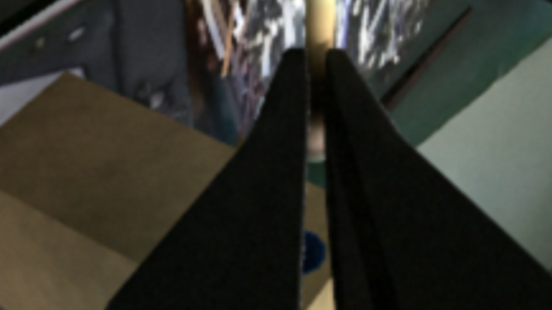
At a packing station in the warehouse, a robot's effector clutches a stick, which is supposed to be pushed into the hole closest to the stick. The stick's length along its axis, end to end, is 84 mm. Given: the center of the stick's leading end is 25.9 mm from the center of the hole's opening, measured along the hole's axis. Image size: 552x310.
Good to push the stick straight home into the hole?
No. Swing the stick's tail end 6 degrees toward the viewer, pivoting on its leading end. Move the stick 3 mm to the left. Then slide it straight in.
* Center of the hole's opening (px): [296, 251]
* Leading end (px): [313, 153]
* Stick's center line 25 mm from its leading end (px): [319, 31]
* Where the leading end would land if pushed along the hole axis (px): [310, 253]
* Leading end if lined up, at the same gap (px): [299, 151]
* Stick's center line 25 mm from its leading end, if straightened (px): [317, 40]
